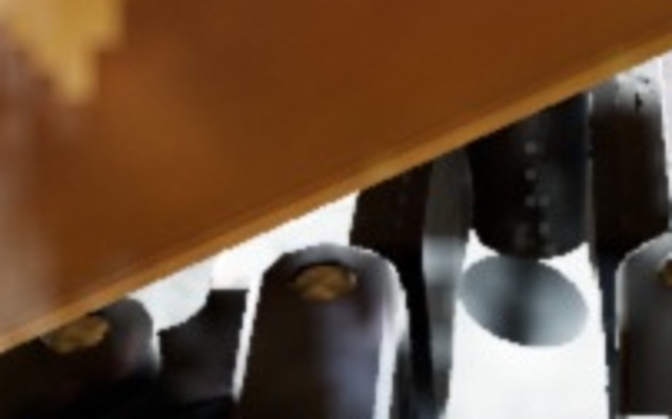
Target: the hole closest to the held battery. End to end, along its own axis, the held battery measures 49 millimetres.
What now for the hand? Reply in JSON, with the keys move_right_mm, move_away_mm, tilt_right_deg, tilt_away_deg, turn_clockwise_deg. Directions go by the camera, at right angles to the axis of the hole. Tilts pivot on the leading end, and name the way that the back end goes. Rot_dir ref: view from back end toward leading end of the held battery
{"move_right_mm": 0.5, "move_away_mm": 0.0, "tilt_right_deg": 15, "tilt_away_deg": -3, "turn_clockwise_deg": 0}
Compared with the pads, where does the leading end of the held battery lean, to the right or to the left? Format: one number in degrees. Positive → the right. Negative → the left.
0
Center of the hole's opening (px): [523, 299]
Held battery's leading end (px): [533, 238]
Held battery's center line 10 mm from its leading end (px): [528, 152]
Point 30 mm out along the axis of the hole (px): [581, 55]
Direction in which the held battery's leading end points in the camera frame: [0.08, 0.92, 0.39]
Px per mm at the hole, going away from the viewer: 5.6
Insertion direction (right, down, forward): [-0.16, 0.87, 0.47]
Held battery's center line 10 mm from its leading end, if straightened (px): [552, 157]
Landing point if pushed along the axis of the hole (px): [519, 298]
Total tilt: 15°
